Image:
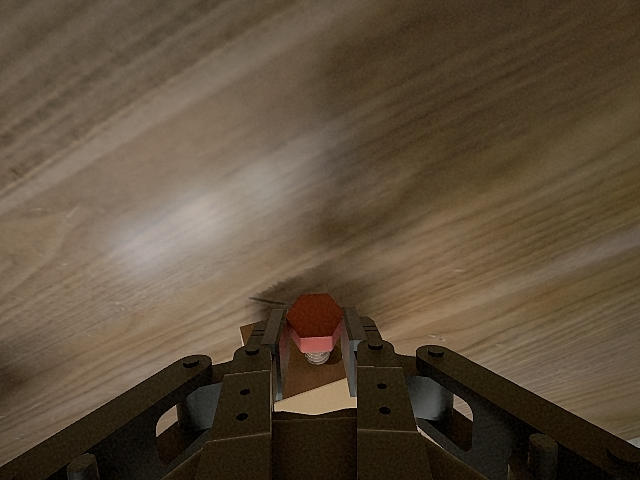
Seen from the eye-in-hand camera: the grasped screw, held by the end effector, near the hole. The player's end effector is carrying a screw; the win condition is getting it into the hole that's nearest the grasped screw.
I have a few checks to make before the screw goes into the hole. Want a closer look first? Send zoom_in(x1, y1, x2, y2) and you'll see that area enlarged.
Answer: zoom_in(260, 270, 400, 410)
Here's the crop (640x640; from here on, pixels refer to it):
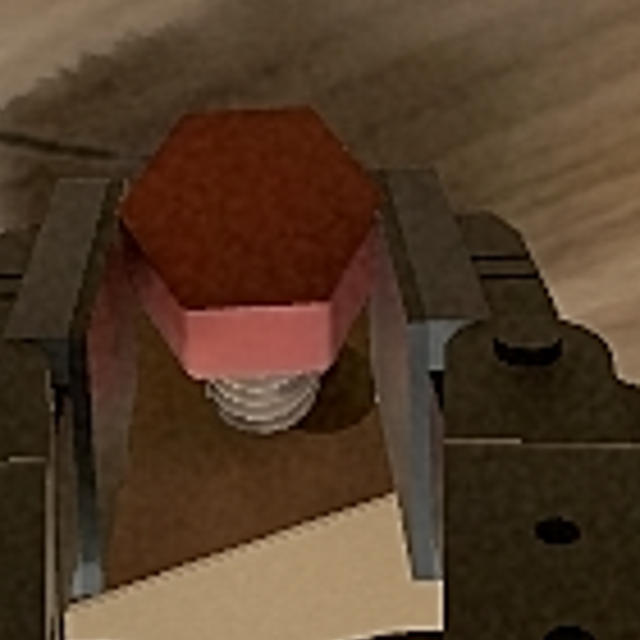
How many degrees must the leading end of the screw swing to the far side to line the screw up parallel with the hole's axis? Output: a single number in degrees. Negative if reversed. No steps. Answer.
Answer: -14
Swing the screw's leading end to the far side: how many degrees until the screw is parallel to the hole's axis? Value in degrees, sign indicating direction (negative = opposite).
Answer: -14
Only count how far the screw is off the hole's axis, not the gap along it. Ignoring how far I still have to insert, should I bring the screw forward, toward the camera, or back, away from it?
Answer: I should bring it back.
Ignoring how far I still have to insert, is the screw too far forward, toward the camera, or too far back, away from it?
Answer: It's too far forward.
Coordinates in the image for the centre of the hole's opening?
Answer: (320, 385)
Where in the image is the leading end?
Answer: (262, 382)
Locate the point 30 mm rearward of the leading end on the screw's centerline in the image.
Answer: (252, 225)
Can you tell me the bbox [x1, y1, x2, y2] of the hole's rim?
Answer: [261, 340, 380, 433]
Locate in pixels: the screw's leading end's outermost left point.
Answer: (205, 384)
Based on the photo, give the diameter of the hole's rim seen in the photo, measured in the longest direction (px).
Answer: 119 px
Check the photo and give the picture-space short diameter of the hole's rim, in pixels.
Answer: 93 px
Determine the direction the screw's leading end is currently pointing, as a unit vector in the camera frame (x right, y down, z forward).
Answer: [0.03, 0.72, 0.69]
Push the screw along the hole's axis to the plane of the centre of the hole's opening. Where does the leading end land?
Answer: (263, 407)
